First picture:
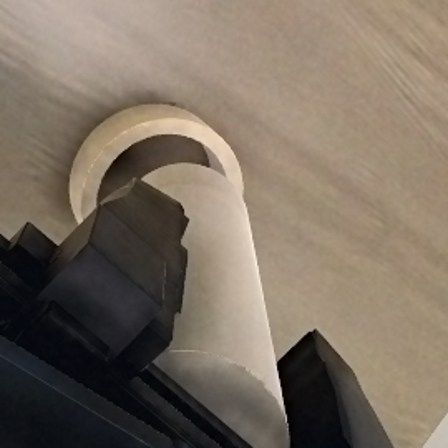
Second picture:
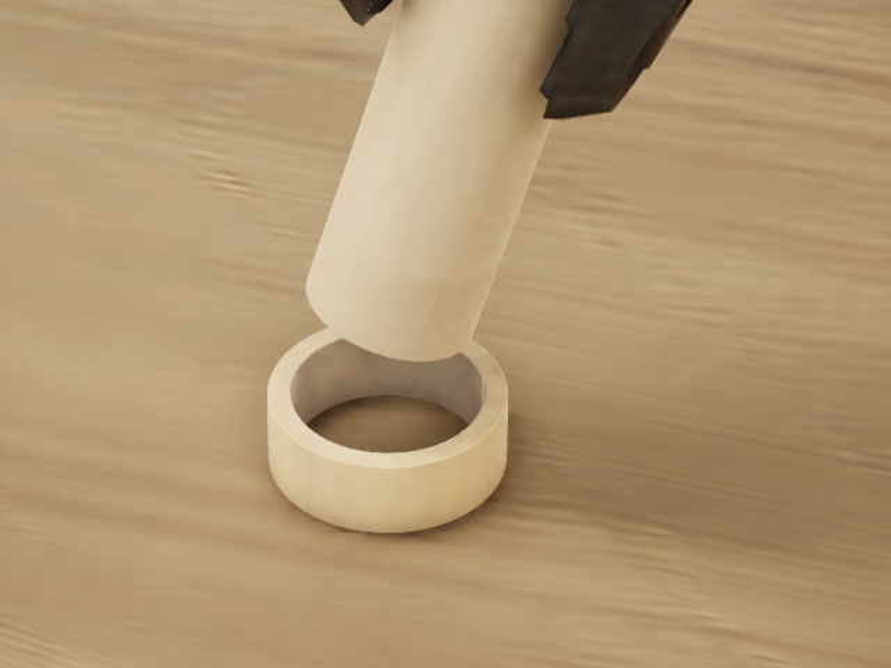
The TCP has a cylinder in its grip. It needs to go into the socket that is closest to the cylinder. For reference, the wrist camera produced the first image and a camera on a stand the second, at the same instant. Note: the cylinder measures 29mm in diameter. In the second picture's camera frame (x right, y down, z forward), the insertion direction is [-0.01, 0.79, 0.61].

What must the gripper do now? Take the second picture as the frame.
Swing the cylinder's tail end 16° left and 4° closer to the camera, pivoting on its leading end. Then slide it straight in.
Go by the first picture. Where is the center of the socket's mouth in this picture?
(164, 199)
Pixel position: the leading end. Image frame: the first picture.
(184, 225)
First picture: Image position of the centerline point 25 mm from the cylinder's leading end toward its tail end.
(183, 266)
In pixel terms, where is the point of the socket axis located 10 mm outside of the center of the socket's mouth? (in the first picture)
(175, 214)
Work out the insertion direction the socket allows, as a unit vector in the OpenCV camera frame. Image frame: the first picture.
[-0.35, -0.22, 0.91]
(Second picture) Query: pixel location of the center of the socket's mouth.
(387, 390)
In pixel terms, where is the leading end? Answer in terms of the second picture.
(389, 309)
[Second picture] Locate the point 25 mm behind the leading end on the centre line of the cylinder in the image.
(433, 186)
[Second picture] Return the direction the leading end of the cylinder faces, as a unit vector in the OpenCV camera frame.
[-0.29, 0.79, 0.53]
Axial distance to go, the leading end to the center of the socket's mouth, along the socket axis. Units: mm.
17 mm
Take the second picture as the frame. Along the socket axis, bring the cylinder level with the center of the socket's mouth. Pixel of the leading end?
(389, 390)
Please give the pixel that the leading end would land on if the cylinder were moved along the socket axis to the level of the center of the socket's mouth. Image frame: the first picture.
(163, 199)
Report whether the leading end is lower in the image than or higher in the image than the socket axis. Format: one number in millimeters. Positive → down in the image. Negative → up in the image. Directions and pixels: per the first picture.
0
